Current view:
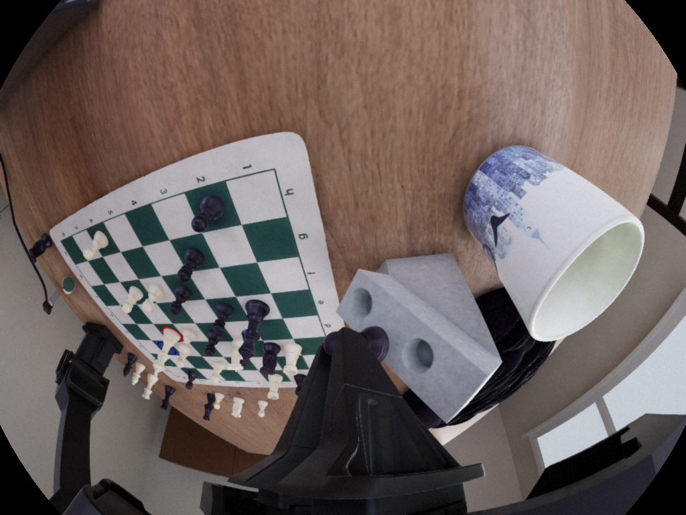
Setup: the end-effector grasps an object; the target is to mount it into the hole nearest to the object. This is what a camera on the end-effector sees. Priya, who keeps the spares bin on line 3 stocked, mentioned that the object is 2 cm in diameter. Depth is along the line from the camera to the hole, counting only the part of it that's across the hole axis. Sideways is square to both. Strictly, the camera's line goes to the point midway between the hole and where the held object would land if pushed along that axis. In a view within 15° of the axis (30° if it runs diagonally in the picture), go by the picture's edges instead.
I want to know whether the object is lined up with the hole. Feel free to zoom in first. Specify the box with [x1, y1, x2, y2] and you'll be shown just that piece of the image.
[270, 260, 470, 460]
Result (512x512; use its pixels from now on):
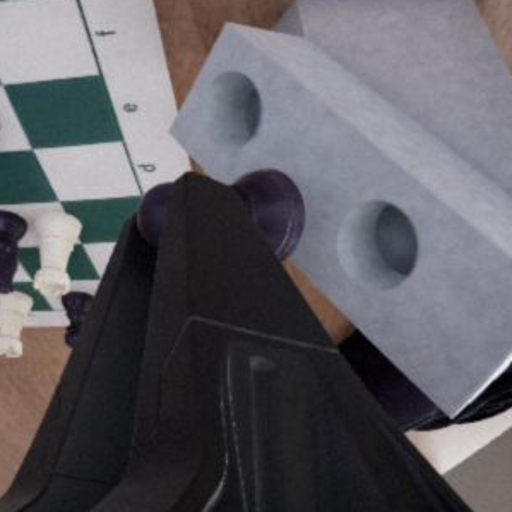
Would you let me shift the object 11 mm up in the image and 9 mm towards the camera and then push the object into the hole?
No. That move goes the wrong way. Swing the object's back end 5 degrees down in the image and 2 degrees towards the camera, pivoting on its leading end. Shift the object 11 mm down in the image and 9 mm towards the camera. Then guide it straight in.
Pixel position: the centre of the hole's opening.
[376, 245]
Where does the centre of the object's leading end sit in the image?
[266, 217]
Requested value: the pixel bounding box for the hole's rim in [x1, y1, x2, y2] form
[336, 200, 417, 290]
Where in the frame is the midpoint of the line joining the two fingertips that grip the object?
[179, 204]
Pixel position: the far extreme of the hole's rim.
[337, 253]
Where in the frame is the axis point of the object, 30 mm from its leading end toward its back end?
[152, 215]
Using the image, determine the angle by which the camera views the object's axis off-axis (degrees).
41 degrees
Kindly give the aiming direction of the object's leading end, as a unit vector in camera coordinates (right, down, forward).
[0.74, 0.24, 0.63]
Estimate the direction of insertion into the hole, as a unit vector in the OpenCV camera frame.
[0.70, 0.17, 0.69]
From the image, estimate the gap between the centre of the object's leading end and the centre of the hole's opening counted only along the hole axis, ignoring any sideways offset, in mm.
26 mm
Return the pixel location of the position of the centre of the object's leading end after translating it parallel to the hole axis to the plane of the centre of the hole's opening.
[335, 206]
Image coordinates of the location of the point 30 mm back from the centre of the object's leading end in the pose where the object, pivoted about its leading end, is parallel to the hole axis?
[158, 230]
